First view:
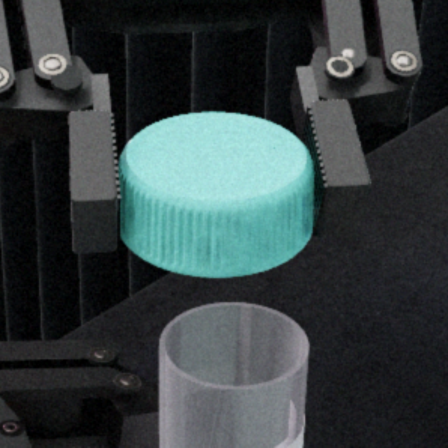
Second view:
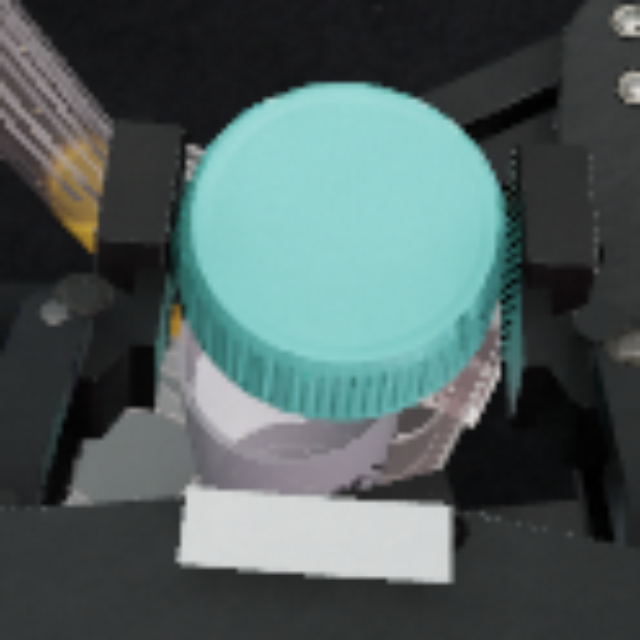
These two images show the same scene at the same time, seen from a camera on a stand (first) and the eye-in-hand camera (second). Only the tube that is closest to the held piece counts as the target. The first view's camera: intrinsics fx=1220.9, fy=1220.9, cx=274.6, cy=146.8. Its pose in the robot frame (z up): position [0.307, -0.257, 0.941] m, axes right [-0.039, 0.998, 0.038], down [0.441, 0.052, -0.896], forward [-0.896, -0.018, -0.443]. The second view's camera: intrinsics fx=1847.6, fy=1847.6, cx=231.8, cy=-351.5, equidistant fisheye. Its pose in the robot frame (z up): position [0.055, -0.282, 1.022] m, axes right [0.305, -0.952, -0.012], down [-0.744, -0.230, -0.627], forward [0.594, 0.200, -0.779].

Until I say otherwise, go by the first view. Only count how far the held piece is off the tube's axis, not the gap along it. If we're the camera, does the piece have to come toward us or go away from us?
away from us
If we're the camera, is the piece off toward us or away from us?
toward us
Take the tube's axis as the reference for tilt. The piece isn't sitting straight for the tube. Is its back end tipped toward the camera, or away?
Toward
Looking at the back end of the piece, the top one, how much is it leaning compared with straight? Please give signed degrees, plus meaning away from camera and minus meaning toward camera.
-3°
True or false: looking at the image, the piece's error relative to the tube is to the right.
False
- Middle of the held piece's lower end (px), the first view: (215, 222)
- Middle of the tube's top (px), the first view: (234, 343)
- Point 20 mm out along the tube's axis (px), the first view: (236, 251)
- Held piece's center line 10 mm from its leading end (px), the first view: (216, 172)
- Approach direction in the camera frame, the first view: [-0.04, 0.90, 0.44]
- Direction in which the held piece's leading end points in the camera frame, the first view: [-0.04, 0.87, 0.48]
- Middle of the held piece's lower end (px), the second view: (339, 271)
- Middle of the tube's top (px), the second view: (293, 354)
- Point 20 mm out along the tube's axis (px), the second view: (297, 302)
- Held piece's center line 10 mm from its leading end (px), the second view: (343, 234)
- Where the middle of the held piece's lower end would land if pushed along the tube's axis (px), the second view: (330, 345)
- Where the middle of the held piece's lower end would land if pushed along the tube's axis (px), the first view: (212, 349)
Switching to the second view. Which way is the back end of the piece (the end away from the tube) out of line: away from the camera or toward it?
Away from the camera
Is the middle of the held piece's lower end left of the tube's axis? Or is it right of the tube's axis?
Right
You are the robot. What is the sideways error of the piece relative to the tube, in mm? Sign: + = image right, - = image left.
+4 mm
